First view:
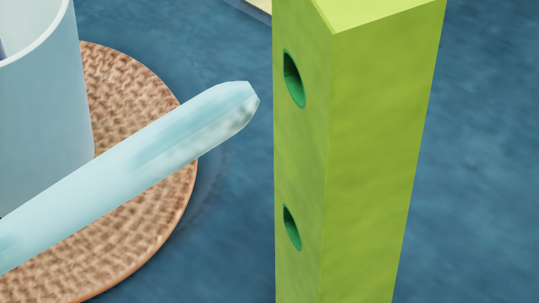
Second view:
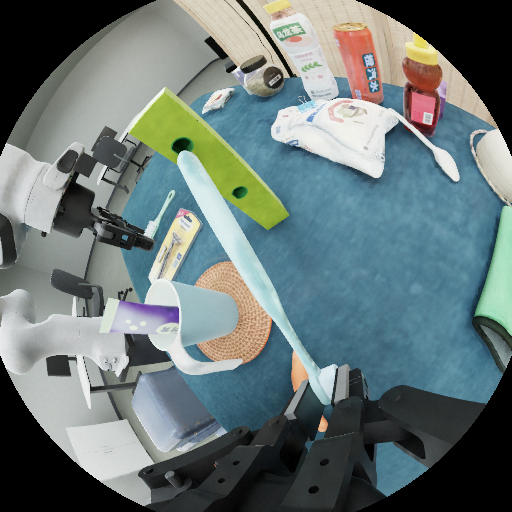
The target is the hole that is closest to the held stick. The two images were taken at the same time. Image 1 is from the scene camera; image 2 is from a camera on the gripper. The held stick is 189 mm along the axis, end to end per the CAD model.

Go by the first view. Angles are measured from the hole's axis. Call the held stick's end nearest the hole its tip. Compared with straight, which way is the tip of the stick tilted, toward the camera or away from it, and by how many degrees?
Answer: Toward the camera, 15°
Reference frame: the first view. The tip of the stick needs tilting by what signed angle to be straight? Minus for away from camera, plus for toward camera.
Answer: -15°
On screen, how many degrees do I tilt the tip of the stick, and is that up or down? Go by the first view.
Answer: 13°, down
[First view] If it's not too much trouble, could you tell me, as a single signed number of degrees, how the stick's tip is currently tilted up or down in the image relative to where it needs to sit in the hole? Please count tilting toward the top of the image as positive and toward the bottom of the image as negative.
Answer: +13°
